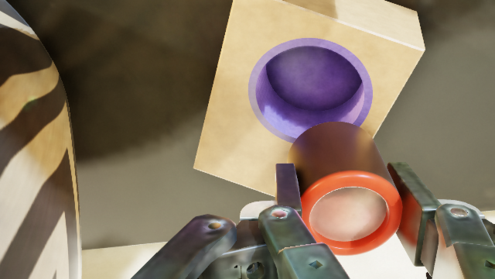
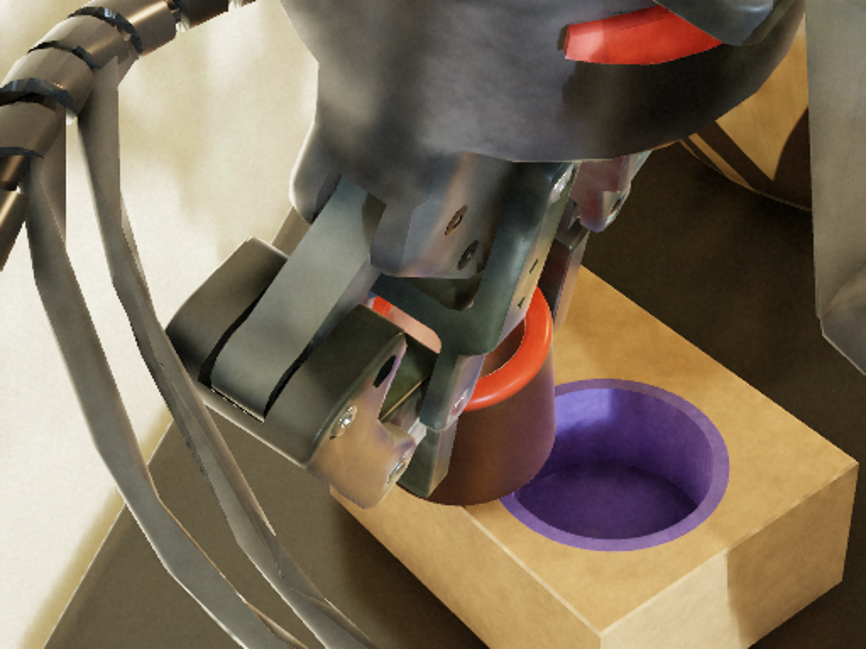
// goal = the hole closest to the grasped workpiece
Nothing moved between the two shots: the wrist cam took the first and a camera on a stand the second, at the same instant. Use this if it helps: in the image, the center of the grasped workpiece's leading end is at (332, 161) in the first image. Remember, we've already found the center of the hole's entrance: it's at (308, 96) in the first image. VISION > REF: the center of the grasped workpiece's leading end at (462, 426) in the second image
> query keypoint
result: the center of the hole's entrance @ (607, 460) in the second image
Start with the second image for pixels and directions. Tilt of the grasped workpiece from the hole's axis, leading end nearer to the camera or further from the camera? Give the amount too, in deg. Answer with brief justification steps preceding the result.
If it were straight, the grasped workpiece would be seen about 46° from end-on
It's seen about 33° from end-on
Its back end leans 46 - 33 = 13° nearer to the camera, so its leading end points further from the camera
Final answer: 13° further
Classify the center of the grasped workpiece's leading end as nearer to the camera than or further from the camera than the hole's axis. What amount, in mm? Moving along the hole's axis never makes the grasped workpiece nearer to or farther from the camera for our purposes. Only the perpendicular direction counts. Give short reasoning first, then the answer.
The second image: leading end at (462, 426), hole at (607, 460)
The first image: leading end at (332, 161), hole at (308, 96)
Let g be the gap along the axis, d the offset away from the second image's camera, and s the offset to the right in the second image
s ≈ -29.7 mm
In the second image it looks 6.4 mm out along the axis: 0.7 g + 0.71 d + 0.04 s = 6.4
In the first image it looks 15.3 mm across the axis (right is positive): -0.75 d - 0.66 s = 15.3
Solving: g = 5.0 mm, d = 5.7 mm
Final answer: 5.7 mm further
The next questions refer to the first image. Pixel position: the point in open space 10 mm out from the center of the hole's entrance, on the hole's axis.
(305, 110)
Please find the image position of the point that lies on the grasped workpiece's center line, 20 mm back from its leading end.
(339, 190)
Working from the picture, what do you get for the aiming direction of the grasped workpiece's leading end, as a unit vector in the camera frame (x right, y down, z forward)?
[0.03, -0.51, 0.86]
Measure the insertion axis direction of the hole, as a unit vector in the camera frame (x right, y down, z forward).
[0.22, -0.60, 0.77]
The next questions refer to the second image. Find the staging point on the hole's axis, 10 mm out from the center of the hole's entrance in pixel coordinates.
(607, 425)
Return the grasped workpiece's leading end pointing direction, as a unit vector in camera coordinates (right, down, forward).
[0.07, 0.59, 0.80]
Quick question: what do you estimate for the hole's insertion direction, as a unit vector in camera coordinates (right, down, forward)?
[0.06, 0.76, 0.65]
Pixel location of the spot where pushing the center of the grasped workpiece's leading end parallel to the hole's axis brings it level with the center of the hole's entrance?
(463, 443)
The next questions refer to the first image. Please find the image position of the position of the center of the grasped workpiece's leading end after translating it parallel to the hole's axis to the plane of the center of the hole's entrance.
(333, 153)
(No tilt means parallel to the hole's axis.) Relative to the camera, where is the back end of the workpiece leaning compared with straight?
Toward the camera
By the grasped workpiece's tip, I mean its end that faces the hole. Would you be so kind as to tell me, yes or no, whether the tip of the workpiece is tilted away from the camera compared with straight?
Yes
